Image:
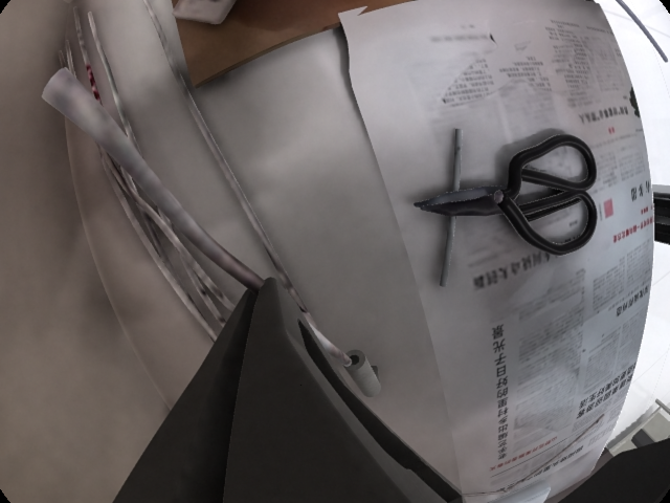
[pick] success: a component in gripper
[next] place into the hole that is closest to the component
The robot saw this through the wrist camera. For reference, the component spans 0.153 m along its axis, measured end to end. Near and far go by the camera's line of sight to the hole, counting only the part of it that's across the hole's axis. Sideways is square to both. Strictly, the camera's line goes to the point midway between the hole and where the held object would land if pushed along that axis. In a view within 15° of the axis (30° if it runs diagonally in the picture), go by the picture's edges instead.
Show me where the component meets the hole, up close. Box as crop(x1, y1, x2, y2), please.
crop(290, 320, 400, 430)
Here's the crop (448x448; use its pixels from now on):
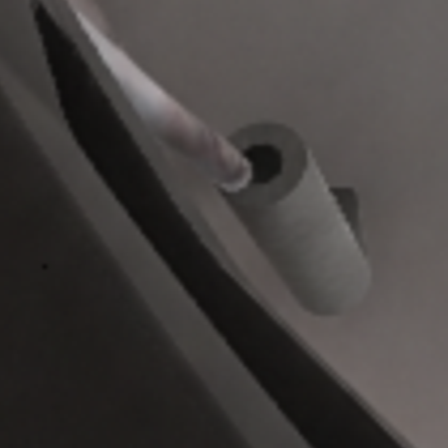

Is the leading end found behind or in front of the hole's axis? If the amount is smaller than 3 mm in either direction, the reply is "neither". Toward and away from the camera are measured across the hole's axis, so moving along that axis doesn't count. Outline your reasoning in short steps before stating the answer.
Leading end at (233, 173), hole at (259, 163)
Gap along the axis ≈ 4.0 mm
Pushed straight in, it lands at (242, 186)
Its miss has a component of 10.2 px toward the viewer
Scale that way ≈ 6.51 px/mm
Offset = 10.2 / 6.51 = 1.6 mm
Final answer: neither

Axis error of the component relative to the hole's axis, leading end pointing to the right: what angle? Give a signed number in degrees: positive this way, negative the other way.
+8

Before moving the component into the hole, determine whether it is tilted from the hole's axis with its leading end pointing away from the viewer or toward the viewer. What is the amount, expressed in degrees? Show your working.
Leading end at (233, 173)
30 mm back along its center line: (143, 106)
If it were straight, that would be at (156, 52)
The difference has a component of 36.8 px toward the viewer
At about 7.48 px/mm, that's 36.8 / 7.48 = 4.9 mm
Its rear end leans asin(4.9 / 30) = 9° that way, so its leading end points away from the viewer
Final answer: 9° away

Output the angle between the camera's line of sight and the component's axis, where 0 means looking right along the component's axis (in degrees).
23

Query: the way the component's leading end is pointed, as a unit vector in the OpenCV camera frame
[0.35, 0.56, 0.75]
